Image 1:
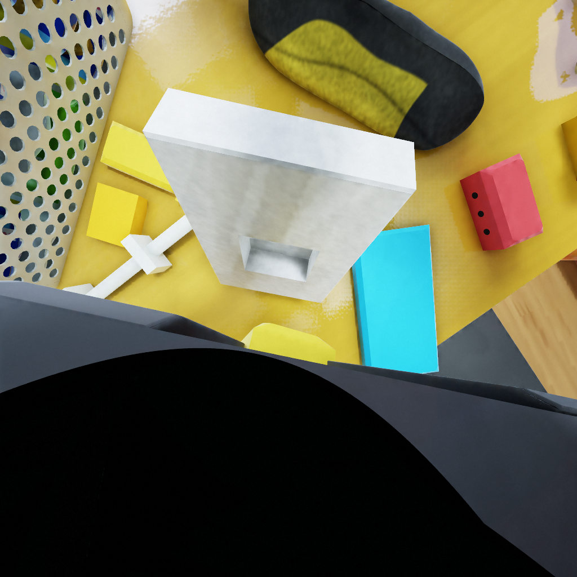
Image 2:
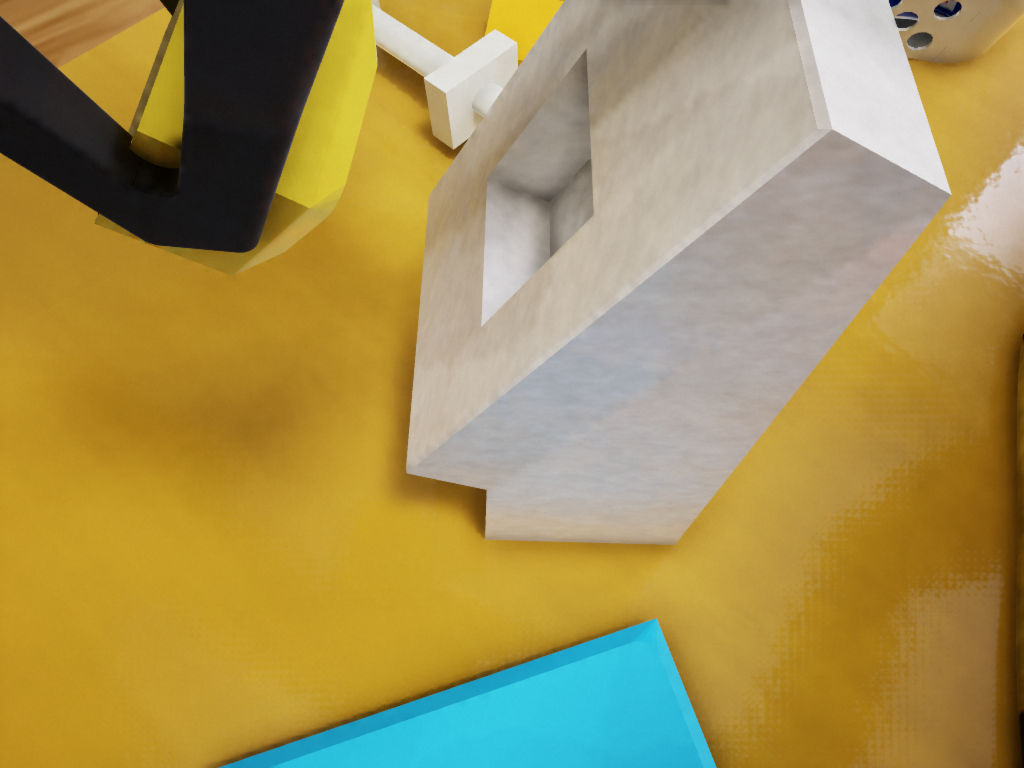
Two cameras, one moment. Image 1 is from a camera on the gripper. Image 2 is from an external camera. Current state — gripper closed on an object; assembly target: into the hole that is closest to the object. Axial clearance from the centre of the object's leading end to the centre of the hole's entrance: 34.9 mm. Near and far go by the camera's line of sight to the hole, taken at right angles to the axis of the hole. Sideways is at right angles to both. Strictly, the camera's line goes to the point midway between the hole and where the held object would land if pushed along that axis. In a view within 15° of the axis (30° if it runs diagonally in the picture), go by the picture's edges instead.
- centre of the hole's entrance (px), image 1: [276, 262]
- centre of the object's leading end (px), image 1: [283, 336]
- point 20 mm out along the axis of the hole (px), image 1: [268, 300]
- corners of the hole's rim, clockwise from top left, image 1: [237, 234], [319, 251], [305, 281], [244, 270]
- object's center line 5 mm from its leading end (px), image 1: [281, 348]
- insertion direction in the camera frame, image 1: [0.16, -0.92, 0.36]
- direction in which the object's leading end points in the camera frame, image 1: [0.16, -0.87, 0.47]
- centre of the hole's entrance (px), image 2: [531, 193]
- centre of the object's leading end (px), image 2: [326, 159]
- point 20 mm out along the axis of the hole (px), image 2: [423, 149]
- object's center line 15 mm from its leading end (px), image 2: [223, 108]
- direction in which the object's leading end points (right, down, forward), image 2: [0.80, 0.30, 0.52]
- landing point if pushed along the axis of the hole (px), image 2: [532, 236]
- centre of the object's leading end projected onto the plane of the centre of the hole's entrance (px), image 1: [296, 265]

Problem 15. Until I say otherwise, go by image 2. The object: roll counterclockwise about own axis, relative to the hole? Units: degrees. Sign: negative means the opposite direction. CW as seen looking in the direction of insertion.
-14.3

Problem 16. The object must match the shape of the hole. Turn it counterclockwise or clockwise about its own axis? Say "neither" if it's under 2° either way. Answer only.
counterclockwise

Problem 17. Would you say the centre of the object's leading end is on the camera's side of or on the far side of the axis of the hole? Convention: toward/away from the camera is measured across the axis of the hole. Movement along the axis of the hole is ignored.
camera's side

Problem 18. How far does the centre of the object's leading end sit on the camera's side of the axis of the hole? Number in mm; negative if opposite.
7

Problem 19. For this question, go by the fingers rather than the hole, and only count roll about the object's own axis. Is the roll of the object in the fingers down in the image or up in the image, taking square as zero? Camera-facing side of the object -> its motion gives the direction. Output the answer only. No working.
down

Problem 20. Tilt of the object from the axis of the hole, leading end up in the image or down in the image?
down

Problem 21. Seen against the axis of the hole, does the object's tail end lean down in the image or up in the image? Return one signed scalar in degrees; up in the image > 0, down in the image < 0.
5.7

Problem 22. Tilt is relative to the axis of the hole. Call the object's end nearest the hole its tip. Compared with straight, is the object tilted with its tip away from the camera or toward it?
It's tilted with its tip away from the camera.

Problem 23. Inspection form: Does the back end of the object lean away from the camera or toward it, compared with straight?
The back end leans 4.7° toward the camera.

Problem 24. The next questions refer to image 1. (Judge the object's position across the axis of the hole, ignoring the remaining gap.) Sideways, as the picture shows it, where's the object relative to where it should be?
Too far right

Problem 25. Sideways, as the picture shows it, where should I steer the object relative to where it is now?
Further left
